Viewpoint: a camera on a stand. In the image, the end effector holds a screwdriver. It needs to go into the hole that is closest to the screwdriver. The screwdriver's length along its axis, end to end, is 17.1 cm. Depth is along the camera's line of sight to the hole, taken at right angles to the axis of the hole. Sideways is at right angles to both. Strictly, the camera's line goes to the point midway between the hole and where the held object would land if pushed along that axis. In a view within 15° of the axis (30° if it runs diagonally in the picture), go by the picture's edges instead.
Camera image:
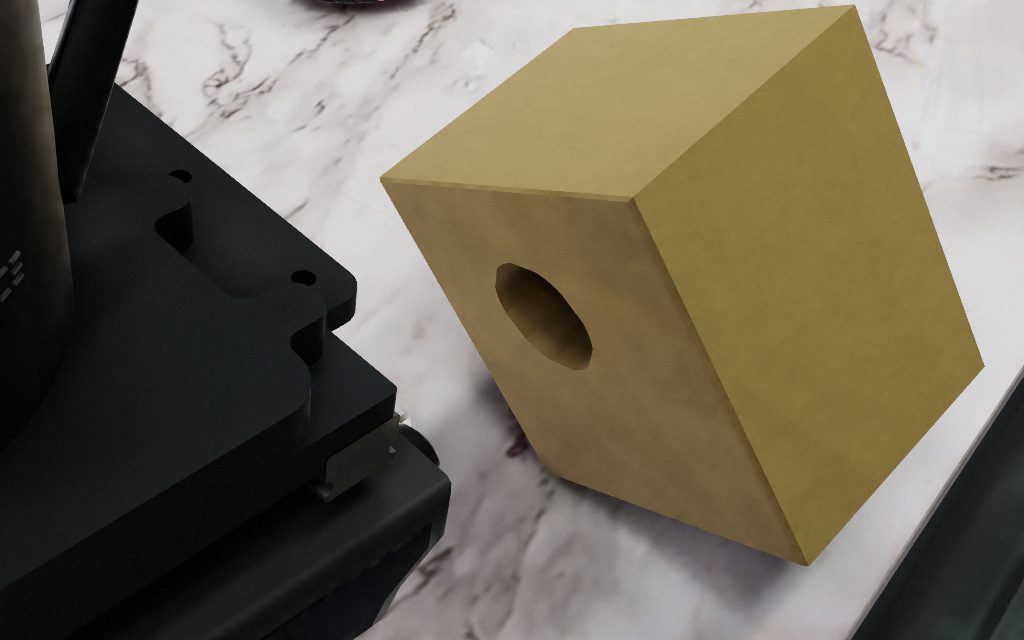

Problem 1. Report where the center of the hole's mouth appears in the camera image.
(542, 317)
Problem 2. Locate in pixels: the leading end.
(423, 441)
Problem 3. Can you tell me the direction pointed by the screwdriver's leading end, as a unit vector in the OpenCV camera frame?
[0.69, -0.62, 0.39]
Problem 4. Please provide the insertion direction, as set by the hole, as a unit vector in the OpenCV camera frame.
[0.69, -0.60, 0.40]
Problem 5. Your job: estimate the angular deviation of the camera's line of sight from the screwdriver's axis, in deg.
74°
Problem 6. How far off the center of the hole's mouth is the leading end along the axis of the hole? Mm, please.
29.5 mm
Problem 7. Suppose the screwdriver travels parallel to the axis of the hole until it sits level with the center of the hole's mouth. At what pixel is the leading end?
(547, 331)
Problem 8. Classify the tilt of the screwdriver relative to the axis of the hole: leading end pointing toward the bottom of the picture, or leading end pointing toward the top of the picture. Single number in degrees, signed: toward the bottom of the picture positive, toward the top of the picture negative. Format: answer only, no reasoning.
-1
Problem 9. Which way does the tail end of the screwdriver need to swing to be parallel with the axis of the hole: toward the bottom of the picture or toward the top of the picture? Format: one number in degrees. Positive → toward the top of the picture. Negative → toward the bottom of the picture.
+1
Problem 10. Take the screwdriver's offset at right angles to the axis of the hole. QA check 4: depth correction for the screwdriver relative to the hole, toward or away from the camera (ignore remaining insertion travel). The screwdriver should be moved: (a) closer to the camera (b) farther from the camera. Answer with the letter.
a
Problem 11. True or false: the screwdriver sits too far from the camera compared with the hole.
True
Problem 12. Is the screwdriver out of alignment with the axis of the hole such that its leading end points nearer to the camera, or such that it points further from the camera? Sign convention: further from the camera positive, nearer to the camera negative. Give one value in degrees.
-1
